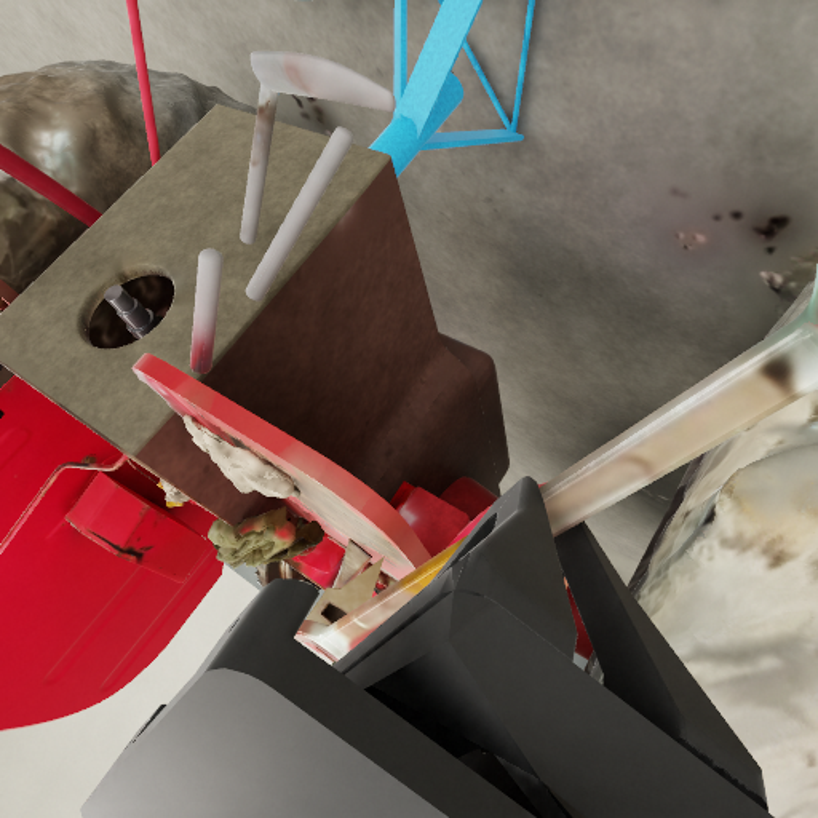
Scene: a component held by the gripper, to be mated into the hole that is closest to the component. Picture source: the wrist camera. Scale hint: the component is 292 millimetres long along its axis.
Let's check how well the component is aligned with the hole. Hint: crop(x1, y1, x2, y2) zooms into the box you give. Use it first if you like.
crop(130, 468, 480, 818)
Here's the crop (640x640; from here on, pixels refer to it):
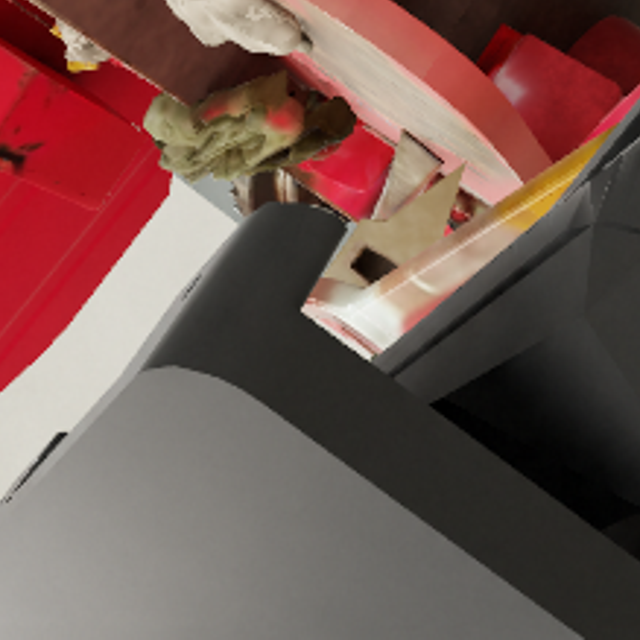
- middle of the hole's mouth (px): [388, 278]
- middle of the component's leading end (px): [335, 343]
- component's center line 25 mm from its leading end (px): [369, 322]
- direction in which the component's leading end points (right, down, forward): [-0.45, 0.50, 0.74]
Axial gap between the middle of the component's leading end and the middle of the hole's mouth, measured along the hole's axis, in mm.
Hard to tell from nearly end-on: about 225 to 286 mm. A side view would help.
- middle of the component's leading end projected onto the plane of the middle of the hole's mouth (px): [377, 302]
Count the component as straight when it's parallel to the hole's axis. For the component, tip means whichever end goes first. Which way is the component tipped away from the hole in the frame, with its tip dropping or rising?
dropping
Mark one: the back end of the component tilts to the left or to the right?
right
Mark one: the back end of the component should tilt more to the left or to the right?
left
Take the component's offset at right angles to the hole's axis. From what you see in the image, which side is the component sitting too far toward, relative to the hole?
The left
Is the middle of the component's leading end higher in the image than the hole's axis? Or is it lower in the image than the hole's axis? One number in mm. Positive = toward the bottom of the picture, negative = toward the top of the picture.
+11
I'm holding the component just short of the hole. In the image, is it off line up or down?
down
